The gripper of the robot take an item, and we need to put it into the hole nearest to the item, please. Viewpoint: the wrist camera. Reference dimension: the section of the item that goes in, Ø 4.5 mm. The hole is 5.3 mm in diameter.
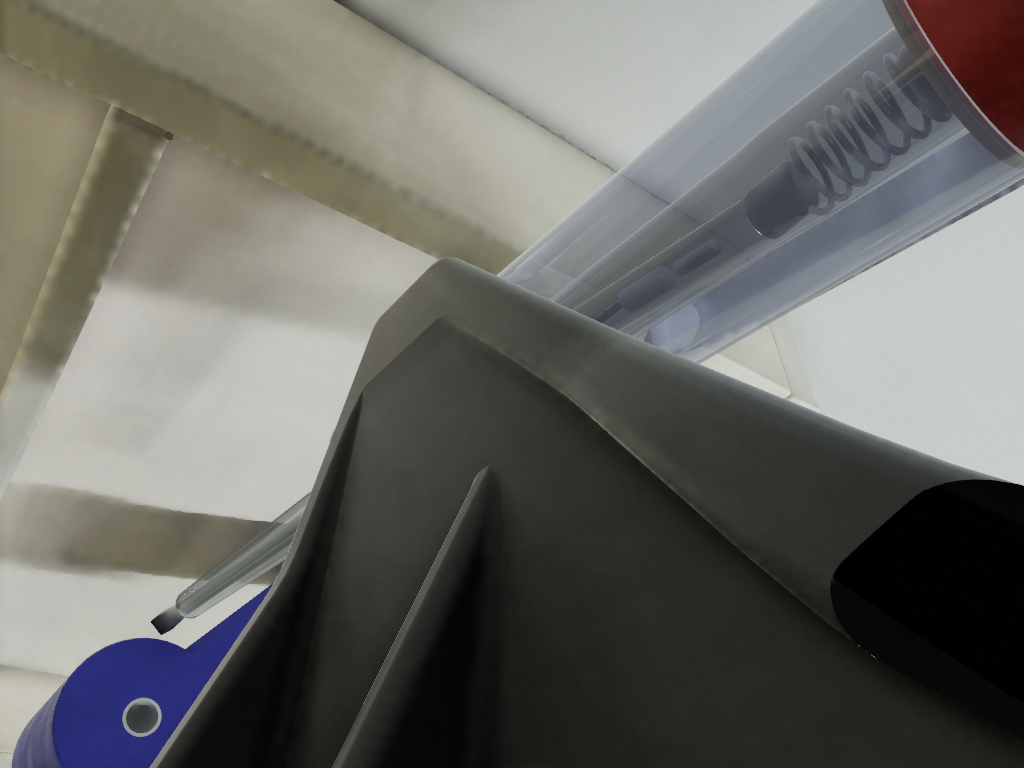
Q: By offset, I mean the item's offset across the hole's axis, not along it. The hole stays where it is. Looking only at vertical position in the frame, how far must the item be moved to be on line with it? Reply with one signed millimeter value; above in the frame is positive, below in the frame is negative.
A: -8 mm
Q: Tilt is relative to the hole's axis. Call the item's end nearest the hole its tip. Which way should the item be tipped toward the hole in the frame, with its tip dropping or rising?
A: dropping
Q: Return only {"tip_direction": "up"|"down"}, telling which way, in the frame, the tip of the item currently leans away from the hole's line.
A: {"tip_direction": "up"}
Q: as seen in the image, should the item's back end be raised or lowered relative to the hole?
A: it should be raised.
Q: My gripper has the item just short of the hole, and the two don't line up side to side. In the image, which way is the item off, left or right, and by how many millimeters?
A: Left, 6 mm
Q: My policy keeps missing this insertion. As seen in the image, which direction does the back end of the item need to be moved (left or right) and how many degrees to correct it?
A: Left, 2 degrees
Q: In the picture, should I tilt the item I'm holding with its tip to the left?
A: No
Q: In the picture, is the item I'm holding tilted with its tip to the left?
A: Yes
